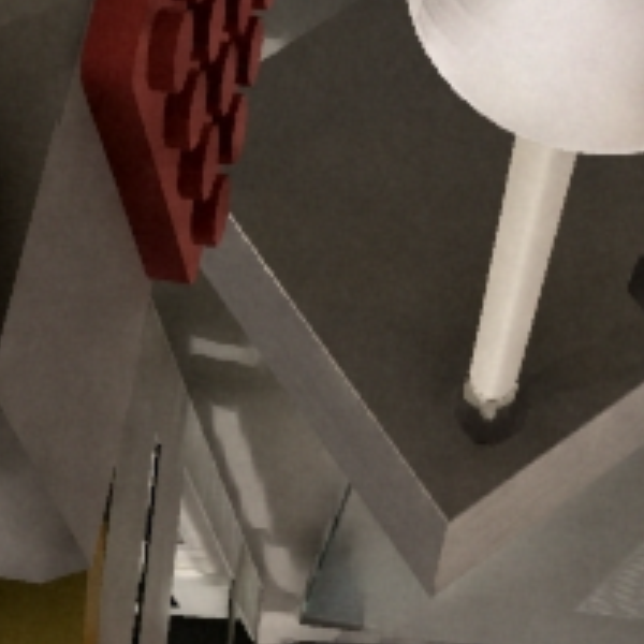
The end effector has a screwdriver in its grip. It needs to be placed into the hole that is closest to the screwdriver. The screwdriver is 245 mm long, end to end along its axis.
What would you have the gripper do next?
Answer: It's lined up and straight, so guide it straight in.
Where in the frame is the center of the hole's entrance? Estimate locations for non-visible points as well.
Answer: x=489, y=406
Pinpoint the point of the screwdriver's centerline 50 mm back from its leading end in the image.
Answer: x=512, y=282
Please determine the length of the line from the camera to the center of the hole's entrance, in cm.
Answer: 29.0 cm
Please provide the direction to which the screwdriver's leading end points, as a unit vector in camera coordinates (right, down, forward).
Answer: [0.00, 0.44, 0.90]
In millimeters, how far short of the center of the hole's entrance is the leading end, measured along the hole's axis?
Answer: Can't tell exactly from nearly end-on: roughly 0 to 6 mm. A side view would settle it.
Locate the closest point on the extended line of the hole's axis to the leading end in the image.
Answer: x=490, y=404
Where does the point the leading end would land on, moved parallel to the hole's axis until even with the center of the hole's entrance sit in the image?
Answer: x=485, y=406
